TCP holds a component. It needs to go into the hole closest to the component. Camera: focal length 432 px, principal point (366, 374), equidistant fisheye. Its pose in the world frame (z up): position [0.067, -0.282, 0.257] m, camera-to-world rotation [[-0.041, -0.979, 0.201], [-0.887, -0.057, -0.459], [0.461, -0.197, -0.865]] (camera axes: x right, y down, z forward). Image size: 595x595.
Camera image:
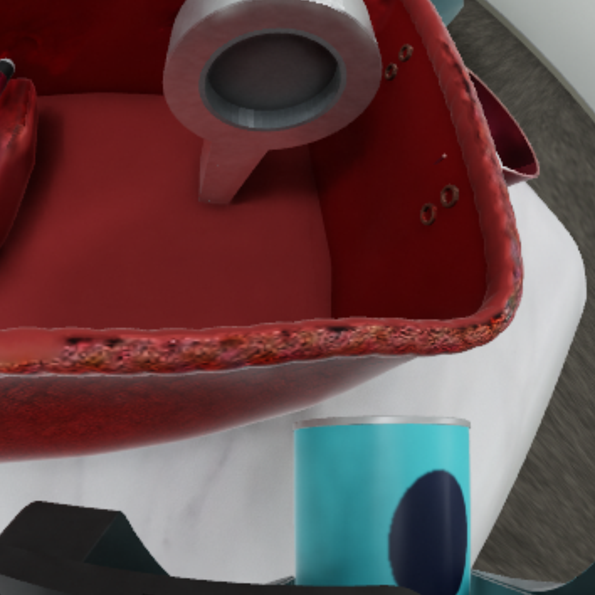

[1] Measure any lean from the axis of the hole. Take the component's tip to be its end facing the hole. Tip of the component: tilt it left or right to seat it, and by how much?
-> Left by 8°
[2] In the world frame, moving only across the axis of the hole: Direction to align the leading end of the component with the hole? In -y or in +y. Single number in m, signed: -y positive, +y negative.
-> -0.0260
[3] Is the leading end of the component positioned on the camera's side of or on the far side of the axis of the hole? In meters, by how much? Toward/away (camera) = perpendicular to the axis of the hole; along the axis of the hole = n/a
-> 0.0053 m to the far side
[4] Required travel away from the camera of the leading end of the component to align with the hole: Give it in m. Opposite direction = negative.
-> -0.0053
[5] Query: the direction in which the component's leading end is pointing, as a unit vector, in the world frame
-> [1.00, -0.03, 0.01]
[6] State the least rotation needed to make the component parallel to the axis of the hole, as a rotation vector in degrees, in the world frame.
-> [0, 1, 9]
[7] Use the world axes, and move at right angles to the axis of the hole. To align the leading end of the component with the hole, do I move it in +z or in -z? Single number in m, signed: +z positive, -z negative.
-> -0.0064
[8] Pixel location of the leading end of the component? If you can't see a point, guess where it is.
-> (381, 425)
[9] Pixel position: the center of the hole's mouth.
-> (272, 85)
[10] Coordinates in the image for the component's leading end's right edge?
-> (467, 423)
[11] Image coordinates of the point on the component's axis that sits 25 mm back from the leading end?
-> (382, 495)
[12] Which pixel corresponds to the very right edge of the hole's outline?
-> (341, 77)
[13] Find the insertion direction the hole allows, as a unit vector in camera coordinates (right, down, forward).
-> [-0.15, -0.98, 0.14]
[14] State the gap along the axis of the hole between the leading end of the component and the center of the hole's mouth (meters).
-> 0.1614
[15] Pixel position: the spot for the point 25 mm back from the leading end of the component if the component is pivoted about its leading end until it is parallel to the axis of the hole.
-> (392, 493)
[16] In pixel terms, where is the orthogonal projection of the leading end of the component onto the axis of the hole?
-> (306, 435)
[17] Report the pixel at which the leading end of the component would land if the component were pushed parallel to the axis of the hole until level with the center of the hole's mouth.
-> (328, 85)
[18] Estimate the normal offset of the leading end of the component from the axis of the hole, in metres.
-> 0.0269
